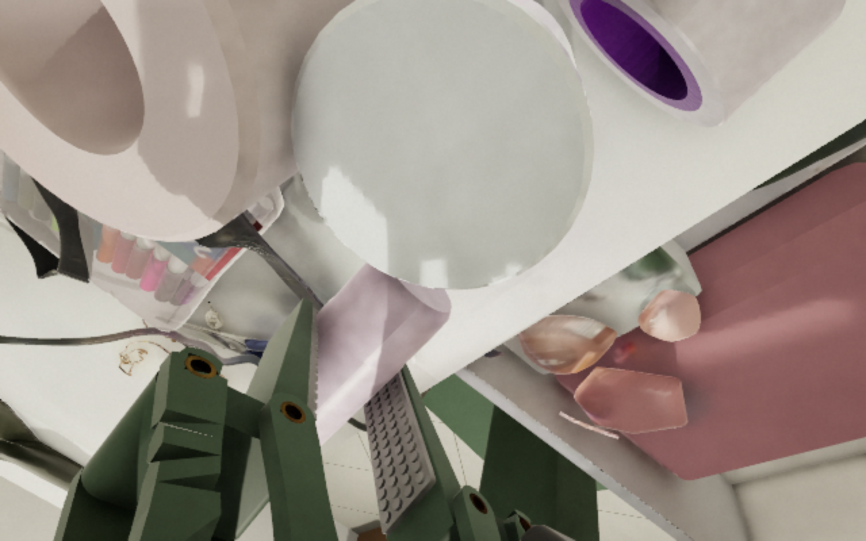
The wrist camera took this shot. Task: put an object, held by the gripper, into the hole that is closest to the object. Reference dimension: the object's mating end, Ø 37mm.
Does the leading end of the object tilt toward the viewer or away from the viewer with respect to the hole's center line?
Away
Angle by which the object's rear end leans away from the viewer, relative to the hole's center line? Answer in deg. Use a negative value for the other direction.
-5.7
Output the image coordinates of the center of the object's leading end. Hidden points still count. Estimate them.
(419, 279)
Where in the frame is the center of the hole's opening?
(631, 51)
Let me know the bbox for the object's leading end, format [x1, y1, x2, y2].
[382, 246, 453, 314]
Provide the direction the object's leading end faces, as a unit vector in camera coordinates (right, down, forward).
[0.67, -0.69, -0.28]
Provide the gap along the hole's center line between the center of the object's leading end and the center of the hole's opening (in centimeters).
9.4 cm
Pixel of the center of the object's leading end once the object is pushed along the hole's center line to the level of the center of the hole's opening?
(629, 52)
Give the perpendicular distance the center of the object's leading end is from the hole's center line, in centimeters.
0.2 cm
